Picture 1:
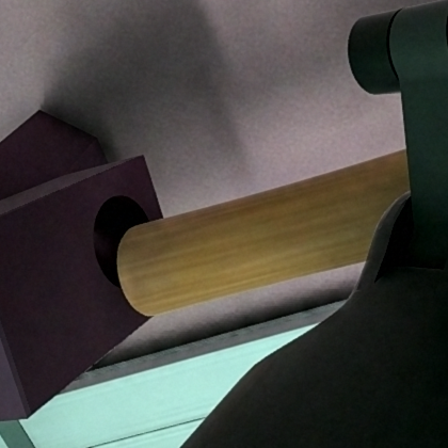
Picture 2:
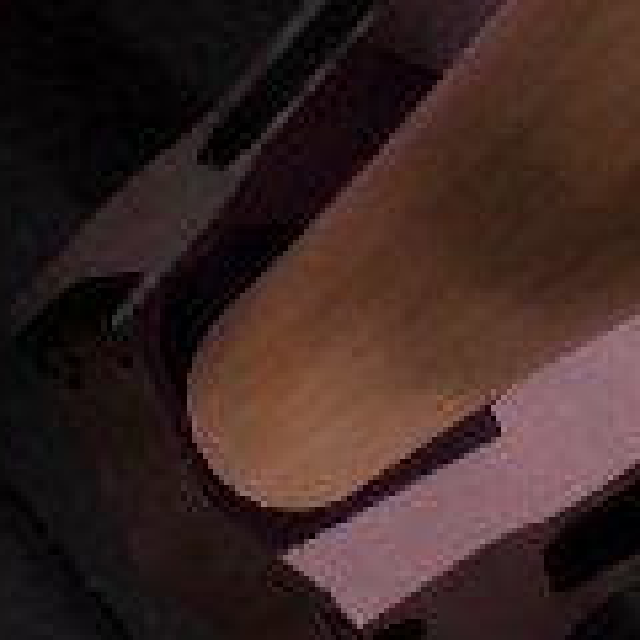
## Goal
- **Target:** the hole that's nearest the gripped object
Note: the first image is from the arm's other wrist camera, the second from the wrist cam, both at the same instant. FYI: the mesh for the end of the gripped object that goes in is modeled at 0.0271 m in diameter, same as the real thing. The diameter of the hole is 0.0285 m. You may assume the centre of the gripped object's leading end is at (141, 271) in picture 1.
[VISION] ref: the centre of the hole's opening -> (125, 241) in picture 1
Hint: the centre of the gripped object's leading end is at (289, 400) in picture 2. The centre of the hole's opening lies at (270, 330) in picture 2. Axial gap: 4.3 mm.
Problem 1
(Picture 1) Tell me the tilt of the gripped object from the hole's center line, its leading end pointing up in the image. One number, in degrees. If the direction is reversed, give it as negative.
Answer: -4

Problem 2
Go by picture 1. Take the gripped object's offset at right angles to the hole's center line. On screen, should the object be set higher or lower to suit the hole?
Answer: higher

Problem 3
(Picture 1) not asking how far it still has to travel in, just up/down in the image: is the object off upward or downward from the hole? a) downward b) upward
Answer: a

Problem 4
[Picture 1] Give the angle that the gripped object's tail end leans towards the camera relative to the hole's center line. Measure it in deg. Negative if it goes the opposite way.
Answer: -6

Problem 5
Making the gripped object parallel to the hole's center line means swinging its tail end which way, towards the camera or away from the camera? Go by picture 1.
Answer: Towards
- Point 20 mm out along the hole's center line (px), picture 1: (179, 230)
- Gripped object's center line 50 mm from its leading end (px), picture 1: (293, 230)
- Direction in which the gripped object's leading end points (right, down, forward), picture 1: [-0.91, 0.29, 0.28]
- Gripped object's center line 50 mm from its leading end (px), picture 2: (430, 285)
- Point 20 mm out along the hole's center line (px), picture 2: (302, 299)
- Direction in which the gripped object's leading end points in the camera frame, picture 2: [-0.36, 0.45, 0.82]
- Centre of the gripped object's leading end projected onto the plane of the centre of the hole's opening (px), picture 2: (282, 405)
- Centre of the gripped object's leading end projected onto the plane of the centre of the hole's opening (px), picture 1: (129, 273)

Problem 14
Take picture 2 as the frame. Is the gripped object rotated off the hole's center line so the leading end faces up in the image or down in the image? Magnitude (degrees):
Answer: Down, 5°
